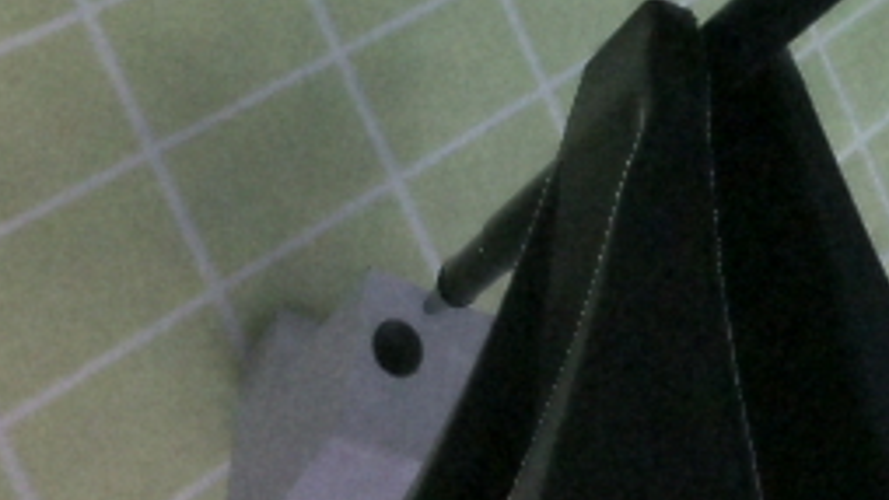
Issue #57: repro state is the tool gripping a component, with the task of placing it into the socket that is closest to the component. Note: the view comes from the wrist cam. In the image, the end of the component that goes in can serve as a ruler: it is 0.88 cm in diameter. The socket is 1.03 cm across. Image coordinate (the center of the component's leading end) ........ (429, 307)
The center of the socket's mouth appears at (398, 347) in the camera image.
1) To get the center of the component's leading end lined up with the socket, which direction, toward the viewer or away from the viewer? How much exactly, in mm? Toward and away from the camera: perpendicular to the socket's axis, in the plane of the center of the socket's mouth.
2.6 mm toward
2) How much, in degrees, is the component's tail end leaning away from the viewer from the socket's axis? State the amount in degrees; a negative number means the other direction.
-24
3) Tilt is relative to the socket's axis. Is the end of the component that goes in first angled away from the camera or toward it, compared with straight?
away
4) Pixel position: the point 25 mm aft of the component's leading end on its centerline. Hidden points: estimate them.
(479, 263)
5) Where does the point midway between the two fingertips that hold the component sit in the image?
(688, 52)
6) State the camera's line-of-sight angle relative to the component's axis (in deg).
24
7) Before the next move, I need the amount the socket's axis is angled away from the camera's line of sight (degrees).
45
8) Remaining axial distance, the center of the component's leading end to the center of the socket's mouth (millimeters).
8.8 mm
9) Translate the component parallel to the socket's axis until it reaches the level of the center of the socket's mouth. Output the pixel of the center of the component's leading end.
(405, 338)
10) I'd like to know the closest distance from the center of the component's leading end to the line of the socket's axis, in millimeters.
2.6
